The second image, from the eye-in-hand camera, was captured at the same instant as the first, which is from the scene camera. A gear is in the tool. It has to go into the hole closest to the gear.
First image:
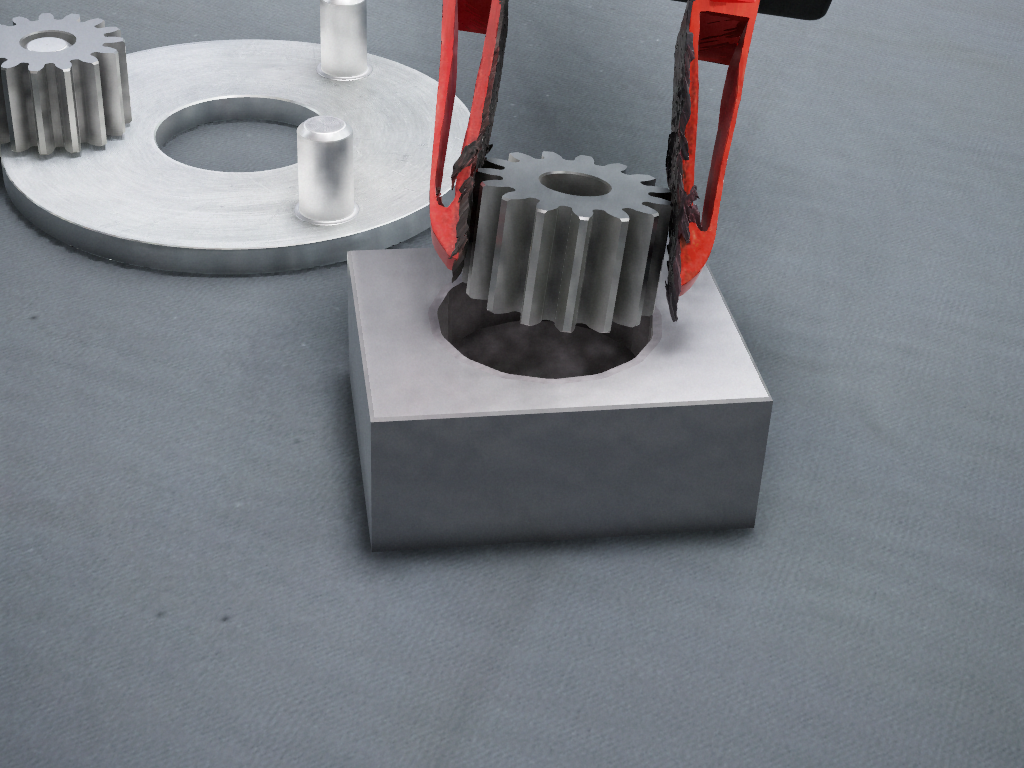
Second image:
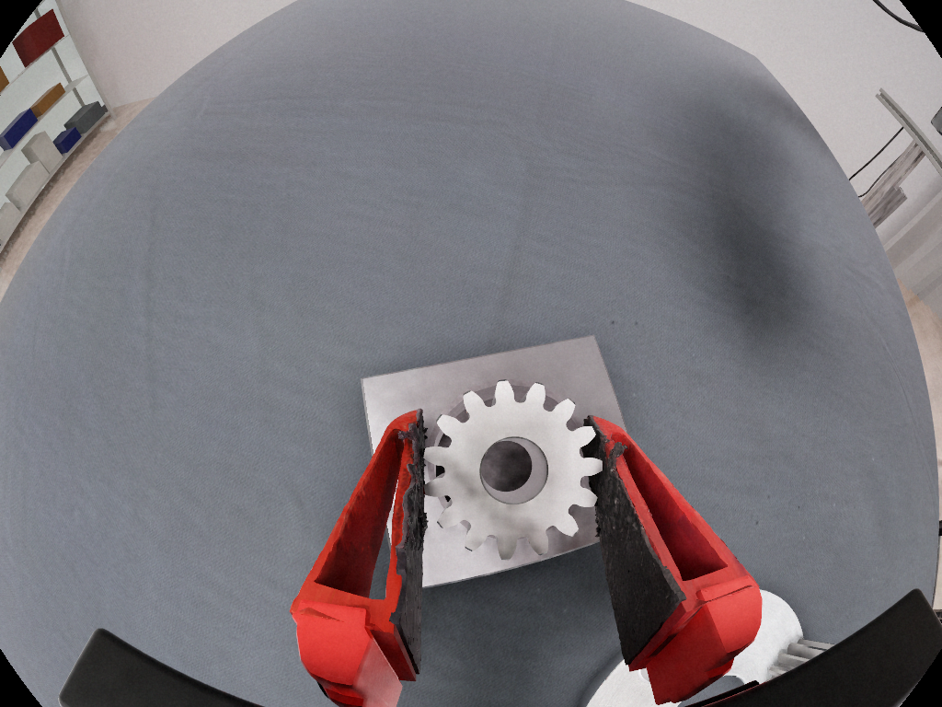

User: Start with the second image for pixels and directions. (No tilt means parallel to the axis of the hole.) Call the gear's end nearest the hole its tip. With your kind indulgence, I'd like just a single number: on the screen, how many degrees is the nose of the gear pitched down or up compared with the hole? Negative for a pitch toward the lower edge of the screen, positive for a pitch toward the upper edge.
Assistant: +9°
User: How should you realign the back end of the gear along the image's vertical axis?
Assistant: Tilt it up
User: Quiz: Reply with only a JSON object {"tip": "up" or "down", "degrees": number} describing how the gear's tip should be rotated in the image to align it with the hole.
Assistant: {"tip": "down", "degrees": 9}
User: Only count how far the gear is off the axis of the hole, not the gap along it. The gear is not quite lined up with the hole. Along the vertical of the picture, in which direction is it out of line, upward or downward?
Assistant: Downward
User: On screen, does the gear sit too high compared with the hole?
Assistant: No
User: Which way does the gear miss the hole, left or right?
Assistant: left
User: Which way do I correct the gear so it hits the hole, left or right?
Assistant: right
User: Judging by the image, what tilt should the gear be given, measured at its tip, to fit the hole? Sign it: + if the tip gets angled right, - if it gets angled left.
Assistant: -5°
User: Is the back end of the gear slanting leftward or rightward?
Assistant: It slants leftward.
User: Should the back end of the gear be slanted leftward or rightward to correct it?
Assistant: It should be slanted rightward.
